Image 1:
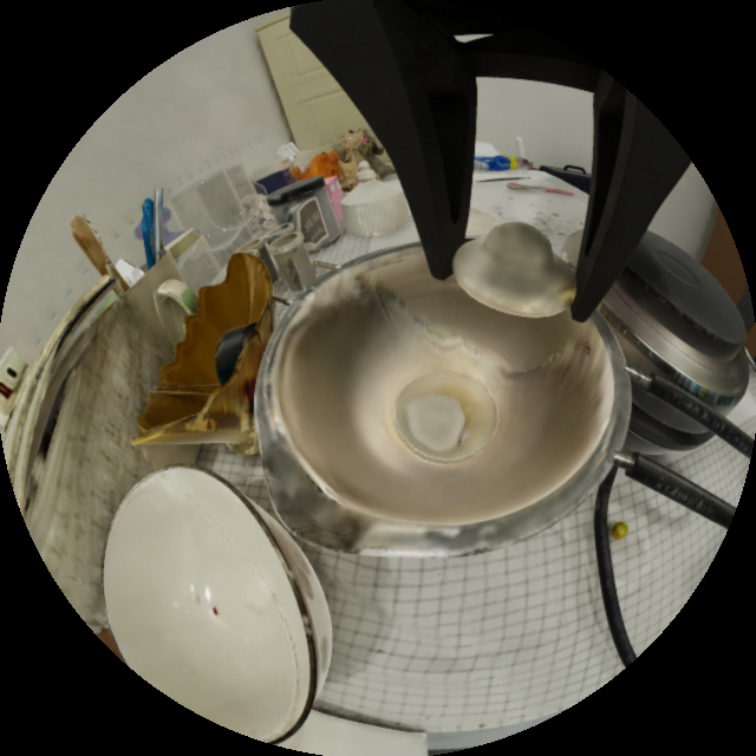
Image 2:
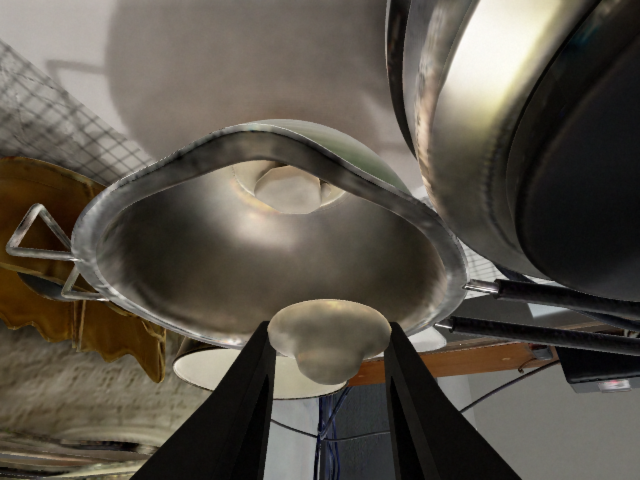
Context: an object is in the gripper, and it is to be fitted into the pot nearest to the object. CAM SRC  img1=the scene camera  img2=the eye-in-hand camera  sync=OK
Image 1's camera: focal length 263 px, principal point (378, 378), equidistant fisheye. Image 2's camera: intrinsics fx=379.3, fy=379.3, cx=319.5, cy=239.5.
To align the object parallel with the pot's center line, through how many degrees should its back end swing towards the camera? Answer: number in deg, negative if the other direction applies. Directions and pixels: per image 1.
+1
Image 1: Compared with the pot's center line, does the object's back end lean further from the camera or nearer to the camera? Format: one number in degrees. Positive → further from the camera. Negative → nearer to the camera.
+1
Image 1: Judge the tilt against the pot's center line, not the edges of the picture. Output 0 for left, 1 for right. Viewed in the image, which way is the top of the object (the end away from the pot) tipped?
1
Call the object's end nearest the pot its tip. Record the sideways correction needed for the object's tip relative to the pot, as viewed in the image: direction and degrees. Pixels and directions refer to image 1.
Right, 2°
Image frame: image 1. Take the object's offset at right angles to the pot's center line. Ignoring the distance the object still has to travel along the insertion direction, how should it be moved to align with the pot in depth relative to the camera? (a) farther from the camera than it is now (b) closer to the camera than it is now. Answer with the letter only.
b
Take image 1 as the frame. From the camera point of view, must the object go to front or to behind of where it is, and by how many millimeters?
To front, 6.8 mm
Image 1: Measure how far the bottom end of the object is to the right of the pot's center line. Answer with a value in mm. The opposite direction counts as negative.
+20.6
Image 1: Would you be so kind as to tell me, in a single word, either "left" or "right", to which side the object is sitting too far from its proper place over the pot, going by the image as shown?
right
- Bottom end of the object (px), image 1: (514, 280)
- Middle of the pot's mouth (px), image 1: (442, 328)
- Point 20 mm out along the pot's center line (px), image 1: (439, 274)
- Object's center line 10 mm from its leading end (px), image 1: (519, 249)
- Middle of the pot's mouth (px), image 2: (278, 292)
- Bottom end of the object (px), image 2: (329, 323)
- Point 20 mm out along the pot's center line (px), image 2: (271, 348)
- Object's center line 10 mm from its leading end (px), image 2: (329, 356)
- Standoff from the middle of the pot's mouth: 15.7 mm
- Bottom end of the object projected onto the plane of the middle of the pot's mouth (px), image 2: (330, 277)
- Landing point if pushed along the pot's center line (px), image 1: (507, 321)
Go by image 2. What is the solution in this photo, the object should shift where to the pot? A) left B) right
A
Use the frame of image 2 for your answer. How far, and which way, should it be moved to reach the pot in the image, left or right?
17.0 mm left
